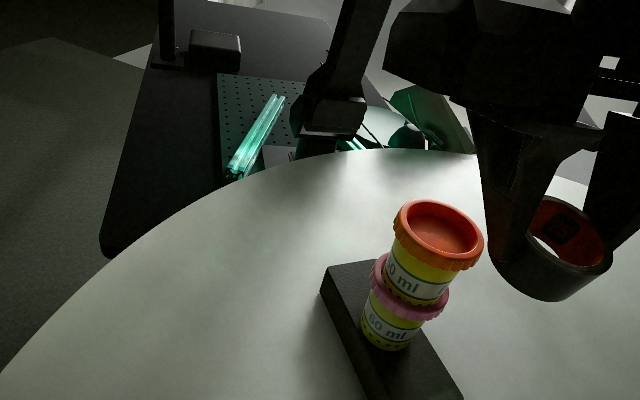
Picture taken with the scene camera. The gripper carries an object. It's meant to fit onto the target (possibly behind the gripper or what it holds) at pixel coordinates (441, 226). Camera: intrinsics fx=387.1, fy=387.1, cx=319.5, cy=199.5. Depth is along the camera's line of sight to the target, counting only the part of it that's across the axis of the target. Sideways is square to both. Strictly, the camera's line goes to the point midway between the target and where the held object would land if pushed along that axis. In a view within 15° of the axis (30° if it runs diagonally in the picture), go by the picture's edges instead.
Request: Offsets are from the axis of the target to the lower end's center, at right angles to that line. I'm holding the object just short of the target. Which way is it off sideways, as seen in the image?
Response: Right.
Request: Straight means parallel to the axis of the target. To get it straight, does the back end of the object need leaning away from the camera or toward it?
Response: Away from the camera
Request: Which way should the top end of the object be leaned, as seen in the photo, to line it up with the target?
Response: Left
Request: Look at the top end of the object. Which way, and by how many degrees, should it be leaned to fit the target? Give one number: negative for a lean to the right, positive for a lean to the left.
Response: +6°
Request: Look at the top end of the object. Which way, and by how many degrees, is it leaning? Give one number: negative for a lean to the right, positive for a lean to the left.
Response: -6°
